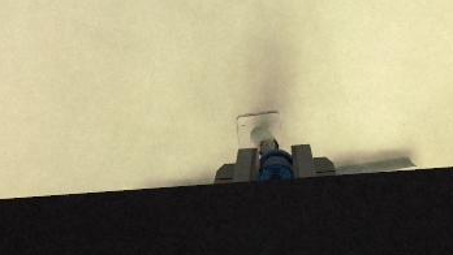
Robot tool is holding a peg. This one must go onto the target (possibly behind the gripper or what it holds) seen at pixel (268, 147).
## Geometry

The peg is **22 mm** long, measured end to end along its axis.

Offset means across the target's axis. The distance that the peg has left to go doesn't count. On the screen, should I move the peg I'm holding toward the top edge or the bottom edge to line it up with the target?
top
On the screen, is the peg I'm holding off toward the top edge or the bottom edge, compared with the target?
bottom
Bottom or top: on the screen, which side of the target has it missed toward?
bottom
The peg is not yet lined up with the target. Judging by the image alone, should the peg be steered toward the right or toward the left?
Toward the left
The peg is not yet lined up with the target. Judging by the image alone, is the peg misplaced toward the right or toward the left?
Toward the right
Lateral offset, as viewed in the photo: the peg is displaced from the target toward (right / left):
Right
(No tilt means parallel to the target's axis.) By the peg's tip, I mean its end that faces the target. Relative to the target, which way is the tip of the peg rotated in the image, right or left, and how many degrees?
Right, 13 degrees
